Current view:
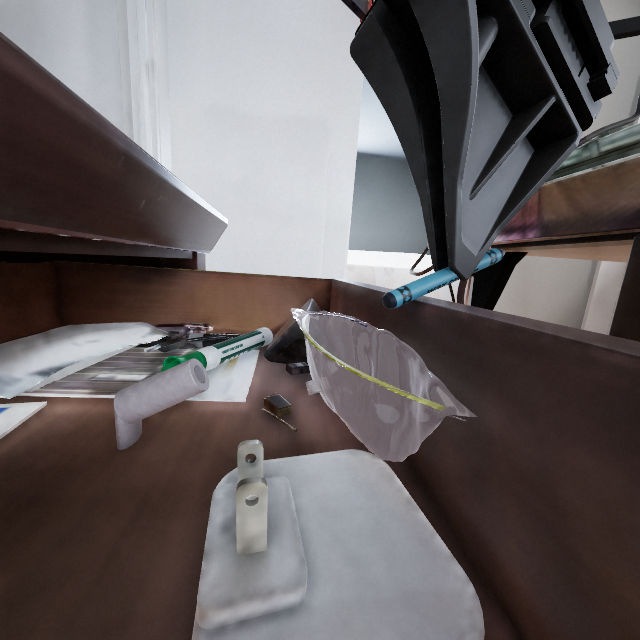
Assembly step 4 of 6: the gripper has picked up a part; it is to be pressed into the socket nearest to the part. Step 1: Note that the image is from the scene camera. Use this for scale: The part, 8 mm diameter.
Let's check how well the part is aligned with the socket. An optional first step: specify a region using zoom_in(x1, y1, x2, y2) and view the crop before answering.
zoom_in(120, 170, 500, 550)
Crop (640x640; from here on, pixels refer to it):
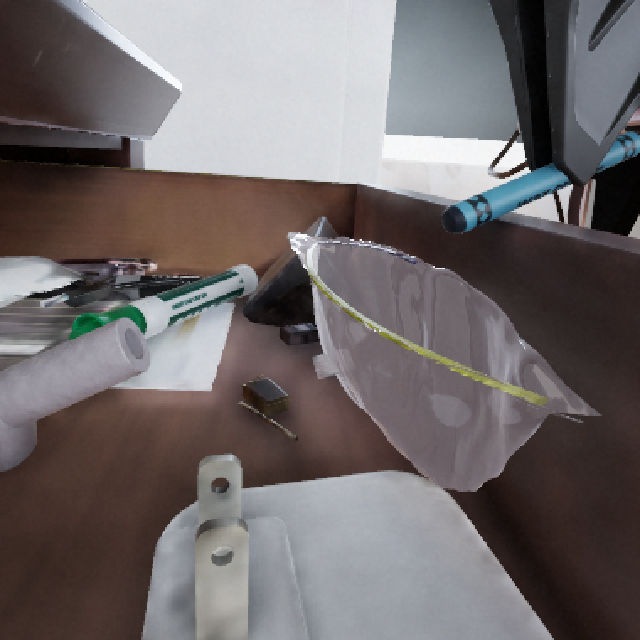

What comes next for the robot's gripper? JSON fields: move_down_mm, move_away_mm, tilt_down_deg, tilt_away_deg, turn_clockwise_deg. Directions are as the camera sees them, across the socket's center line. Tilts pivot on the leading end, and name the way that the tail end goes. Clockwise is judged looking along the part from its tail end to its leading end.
{"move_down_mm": -4.7, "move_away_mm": 8.0, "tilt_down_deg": -1, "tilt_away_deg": -19, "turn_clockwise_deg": 0}

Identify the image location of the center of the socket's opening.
[134, 344]

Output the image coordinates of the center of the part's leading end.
[447, 223]

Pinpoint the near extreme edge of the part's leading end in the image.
[454, 220]

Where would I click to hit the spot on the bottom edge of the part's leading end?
[452, 235]

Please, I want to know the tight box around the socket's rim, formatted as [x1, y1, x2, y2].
[125, 328, 143, 359]

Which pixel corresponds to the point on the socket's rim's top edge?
[128, 328]

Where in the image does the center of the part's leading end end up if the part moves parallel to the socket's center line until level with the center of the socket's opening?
[129, 366]

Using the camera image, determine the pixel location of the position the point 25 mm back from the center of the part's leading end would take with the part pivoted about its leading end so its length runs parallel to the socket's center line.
[533, 185]
